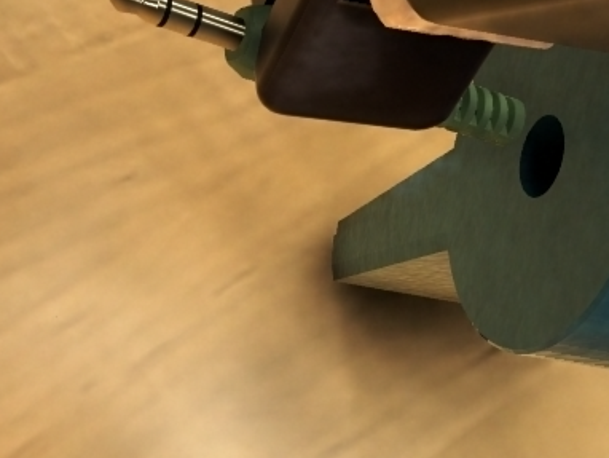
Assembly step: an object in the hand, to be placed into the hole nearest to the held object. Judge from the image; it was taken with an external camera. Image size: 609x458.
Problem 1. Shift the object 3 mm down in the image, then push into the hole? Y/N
No. Tilt the object's back end 4° down in the image and 5° farther from the camera, pivoting on its leading end. Then make that move, and push it straight in.
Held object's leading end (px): [510, 123]
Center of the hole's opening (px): [541, 156]
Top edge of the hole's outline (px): [551, 114]
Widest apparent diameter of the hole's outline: 85 px
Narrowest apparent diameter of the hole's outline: 41 px
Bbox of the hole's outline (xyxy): [519, 114, 564, 197]
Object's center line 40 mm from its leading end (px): [207, 24]
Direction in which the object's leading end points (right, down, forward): [0.85, 0.19, 0.50]
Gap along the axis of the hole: 5 mm
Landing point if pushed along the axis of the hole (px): [547, 131]
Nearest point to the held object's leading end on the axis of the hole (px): [504, 148]
